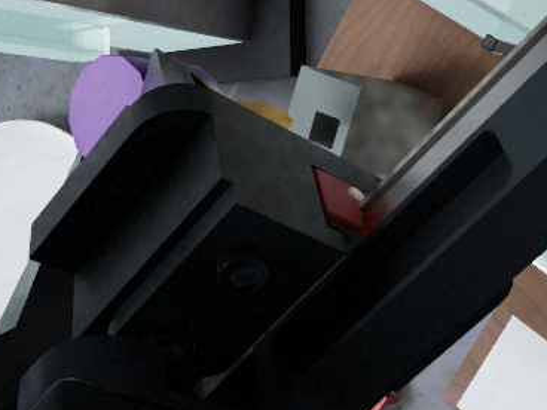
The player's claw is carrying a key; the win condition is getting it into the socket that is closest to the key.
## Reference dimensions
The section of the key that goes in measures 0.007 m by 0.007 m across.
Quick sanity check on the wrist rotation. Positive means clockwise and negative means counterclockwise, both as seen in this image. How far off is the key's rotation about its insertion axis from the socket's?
17°
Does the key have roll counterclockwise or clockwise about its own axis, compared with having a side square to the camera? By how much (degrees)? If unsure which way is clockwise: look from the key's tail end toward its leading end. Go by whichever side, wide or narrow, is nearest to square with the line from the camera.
31 degrees clockwise
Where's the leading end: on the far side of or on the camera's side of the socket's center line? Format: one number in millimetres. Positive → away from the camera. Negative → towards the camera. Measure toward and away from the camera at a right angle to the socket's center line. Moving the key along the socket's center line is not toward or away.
+0.3
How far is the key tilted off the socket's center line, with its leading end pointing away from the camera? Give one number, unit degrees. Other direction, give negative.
0
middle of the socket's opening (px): (323, 130)
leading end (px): (284, 124)
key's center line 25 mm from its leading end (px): (216, 119)
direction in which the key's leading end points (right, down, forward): [0.53, 0.03, 0.85]
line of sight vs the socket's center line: 34 degrees
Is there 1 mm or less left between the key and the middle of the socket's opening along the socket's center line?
no
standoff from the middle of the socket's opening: 17.0 mm
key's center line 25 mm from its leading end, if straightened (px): (217, 119)
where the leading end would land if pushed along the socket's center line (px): (323, 127)
